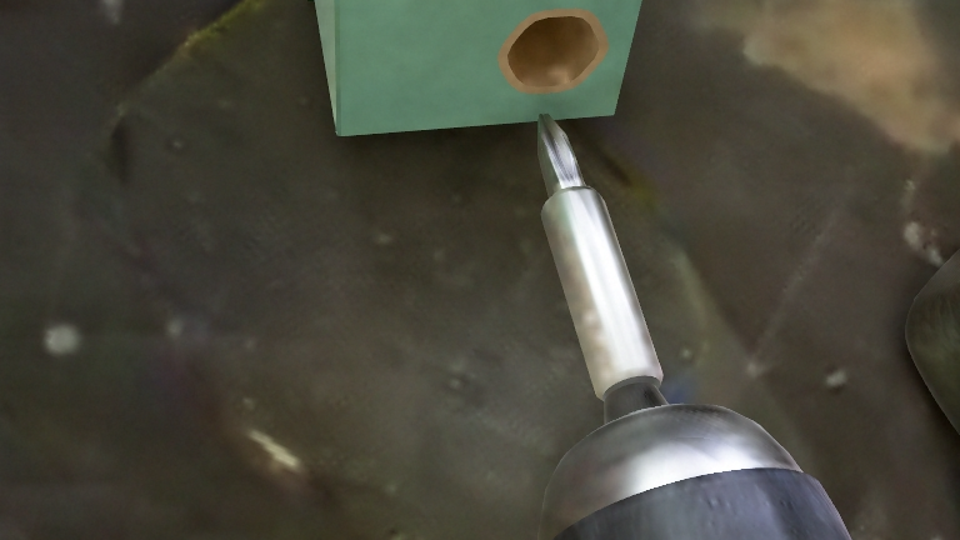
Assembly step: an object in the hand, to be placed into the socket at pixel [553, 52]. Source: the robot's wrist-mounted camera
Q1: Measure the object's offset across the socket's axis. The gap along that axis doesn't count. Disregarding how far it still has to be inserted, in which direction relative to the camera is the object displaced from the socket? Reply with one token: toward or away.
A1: away
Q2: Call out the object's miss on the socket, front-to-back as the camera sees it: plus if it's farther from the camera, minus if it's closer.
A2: +9.6 mm
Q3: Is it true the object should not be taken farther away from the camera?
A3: Yes
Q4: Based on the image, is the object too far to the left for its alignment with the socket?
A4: Yes
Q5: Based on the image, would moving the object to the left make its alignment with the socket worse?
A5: Yes
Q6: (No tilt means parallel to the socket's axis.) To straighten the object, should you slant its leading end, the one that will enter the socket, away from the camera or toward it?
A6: away
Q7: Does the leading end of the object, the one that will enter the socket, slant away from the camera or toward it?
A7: toward
